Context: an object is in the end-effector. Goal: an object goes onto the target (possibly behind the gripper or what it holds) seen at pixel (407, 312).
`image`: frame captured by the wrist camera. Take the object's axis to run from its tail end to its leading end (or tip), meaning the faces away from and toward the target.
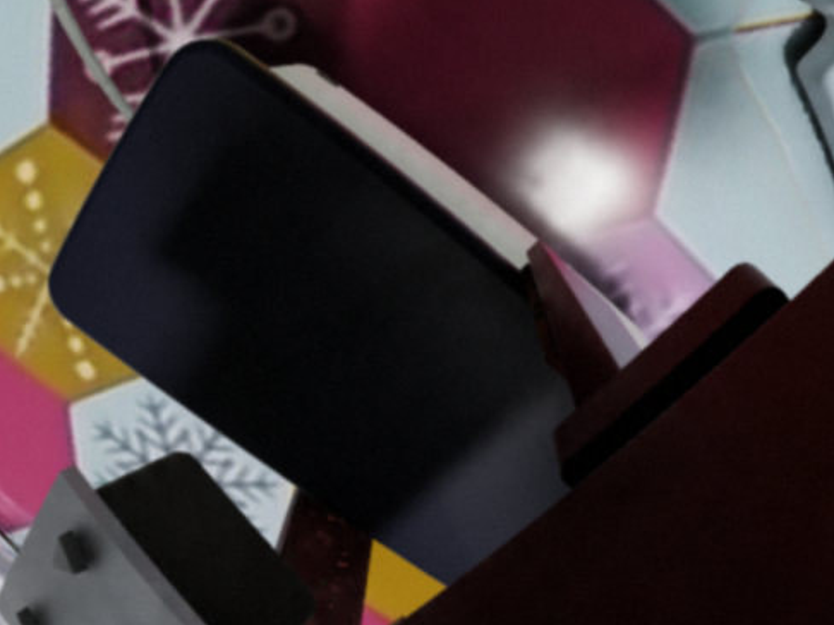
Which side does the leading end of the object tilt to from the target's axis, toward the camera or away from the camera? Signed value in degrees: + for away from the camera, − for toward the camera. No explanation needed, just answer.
1
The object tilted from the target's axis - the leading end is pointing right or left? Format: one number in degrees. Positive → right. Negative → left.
-2
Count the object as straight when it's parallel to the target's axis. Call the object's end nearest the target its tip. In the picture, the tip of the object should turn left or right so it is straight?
right
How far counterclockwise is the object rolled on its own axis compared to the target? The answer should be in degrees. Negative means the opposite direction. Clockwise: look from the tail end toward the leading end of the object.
-2
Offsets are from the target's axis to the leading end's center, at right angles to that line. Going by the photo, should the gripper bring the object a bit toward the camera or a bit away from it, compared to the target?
A bit away from the camera, 3.0 mm.
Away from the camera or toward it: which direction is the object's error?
Toward the camera.
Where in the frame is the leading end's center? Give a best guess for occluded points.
[385, 367]
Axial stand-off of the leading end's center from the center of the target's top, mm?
40.0 mm
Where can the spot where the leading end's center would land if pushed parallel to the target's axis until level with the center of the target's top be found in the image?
[406, 301]
